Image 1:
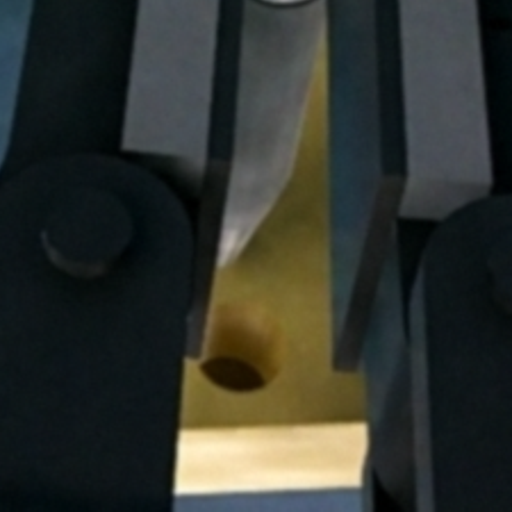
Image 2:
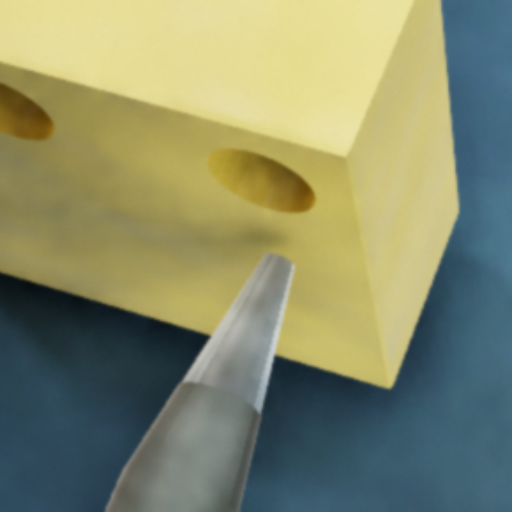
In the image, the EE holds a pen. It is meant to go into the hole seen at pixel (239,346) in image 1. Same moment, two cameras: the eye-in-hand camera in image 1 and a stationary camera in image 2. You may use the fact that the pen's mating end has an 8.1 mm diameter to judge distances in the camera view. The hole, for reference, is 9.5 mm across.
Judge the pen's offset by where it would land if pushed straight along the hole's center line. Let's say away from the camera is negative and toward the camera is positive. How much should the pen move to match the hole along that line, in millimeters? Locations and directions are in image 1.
+8.1 mm
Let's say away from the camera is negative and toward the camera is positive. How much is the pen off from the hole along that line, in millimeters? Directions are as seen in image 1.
-8.1 mm
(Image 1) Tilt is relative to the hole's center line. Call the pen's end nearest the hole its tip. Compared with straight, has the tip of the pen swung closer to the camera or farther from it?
closer
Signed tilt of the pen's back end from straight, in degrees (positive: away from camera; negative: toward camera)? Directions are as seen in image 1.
+1.7°
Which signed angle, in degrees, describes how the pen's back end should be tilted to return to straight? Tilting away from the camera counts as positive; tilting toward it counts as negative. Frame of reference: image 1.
-1.7°
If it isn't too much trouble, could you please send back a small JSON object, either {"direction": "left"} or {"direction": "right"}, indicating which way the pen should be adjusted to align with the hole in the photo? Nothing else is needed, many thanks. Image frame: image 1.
{"direction": "right"}
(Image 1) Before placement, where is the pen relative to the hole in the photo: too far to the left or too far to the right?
It's too far to the left.
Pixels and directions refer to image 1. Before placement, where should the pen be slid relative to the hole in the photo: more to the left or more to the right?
It should be slid more to the right.
